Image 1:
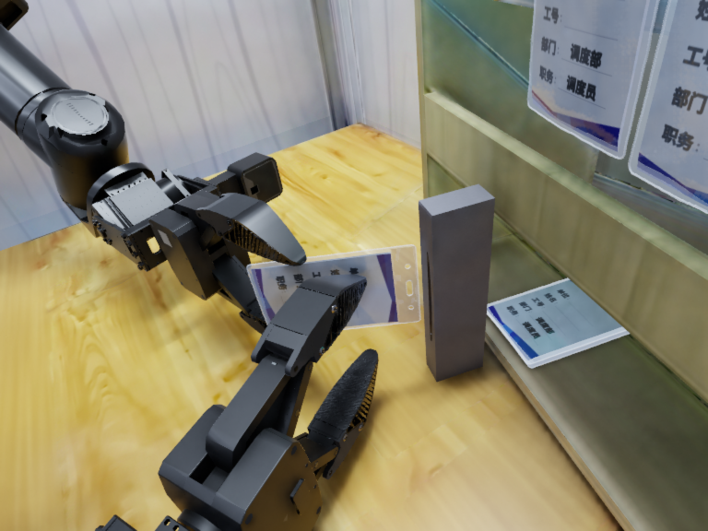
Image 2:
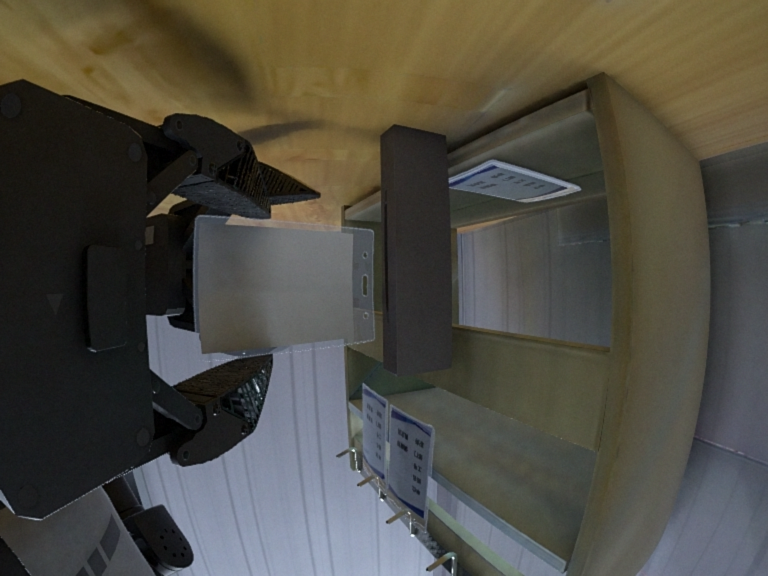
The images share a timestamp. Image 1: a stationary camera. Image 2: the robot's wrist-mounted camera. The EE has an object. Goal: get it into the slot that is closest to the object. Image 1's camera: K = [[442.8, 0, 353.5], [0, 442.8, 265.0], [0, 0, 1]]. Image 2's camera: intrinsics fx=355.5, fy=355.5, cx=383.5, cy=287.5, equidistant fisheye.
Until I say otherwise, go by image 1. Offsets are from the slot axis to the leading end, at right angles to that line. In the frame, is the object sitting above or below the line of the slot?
Above
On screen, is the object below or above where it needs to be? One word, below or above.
above
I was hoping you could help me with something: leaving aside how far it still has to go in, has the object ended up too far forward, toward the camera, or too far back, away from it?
forward
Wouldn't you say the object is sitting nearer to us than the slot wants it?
Yes
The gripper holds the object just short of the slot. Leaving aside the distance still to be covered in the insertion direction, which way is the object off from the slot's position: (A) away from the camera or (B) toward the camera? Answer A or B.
B
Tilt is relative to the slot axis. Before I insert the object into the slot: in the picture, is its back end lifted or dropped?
Lifted
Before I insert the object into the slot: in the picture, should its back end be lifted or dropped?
Dropped
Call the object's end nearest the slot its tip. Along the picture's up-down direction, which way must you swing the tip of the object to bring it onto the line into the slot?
Upward
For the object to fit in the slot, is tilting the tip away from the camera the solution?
Yes
